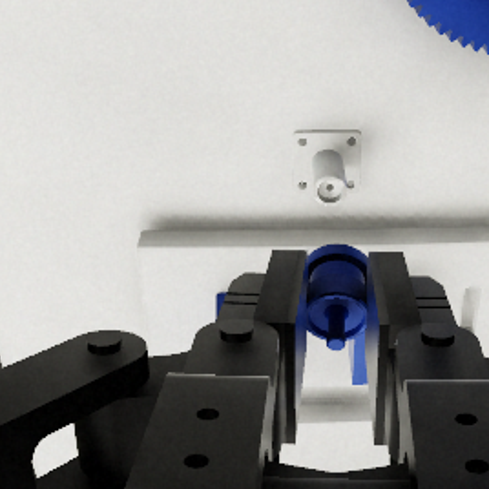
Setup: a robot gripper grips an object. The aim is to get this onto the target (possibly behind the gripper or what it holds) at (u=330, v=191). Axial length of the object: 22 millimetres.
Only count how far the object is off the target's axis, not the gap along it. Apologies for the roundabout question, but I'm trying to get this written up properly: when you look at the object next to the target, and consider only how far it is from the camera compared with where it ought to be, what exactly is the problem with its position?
It's too far from the camera

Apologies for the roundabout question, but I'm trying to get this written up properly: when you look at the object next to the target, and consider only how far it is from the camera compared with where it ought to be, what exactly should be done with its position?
Move it closer to the camera

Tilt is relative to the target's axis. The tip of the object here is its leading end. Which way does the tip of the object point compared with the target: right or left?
Right

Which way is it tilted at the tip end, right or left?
right

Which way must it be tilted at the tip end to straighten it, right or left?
left

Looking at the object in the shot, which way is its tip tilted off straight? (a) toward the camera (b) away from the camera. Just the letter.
a

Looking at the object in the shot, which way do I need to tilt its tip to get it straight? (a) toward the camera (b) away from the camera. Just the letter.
b

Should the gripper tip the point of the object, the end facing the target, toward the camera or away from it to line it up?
Away from it
